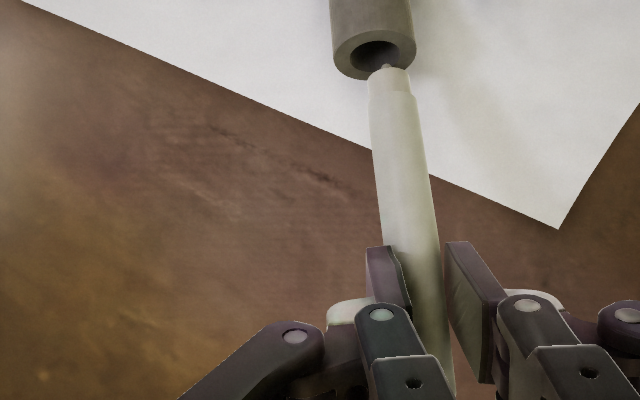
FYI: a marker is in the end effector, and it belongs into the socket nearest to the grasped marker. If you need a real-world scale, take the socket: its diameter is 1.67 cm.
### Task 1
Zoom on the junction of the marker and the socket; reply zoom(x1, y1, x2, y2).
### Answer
zoom(310, 0, 540, 230)
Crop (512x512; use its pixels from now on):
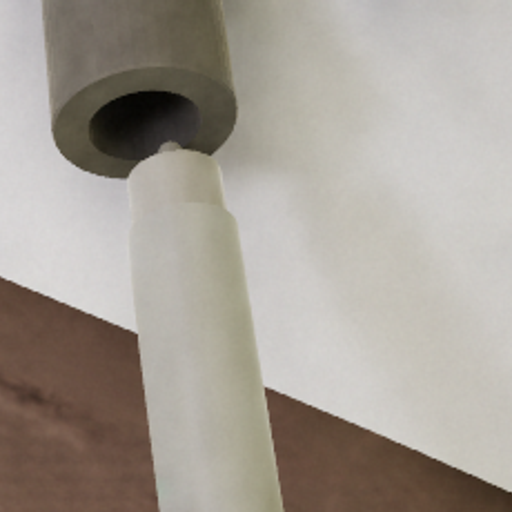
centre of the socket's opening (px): (144, 126)
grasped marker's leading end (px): (169, 144)
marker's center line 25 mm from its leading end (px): (188, 288)
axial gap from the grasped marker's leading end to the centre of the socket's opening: 1.5 mm
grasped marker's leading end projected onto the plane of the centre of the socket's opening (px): (168, 135)
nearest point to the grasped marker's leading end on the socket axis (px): (145, 135)

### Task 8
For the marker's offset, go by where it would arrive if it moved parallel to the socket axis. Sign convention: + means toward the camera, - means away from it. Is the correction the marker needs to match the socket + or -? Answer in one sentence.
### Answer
The correction is +.

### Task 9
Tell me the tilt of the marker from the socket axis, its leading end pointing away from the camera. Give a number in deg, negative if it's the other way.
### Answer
2.3

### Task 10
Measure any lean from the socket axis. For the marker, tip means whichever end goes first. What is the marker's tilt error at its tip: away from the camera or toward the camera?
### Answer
The tip is off by 2.3° away from the camera.

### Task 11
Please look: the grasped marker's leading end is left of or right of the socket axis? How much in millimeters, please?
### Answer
3.3 mm right

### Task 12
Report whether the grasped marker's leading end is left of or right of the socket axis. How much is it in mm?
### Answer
3.3 mm right
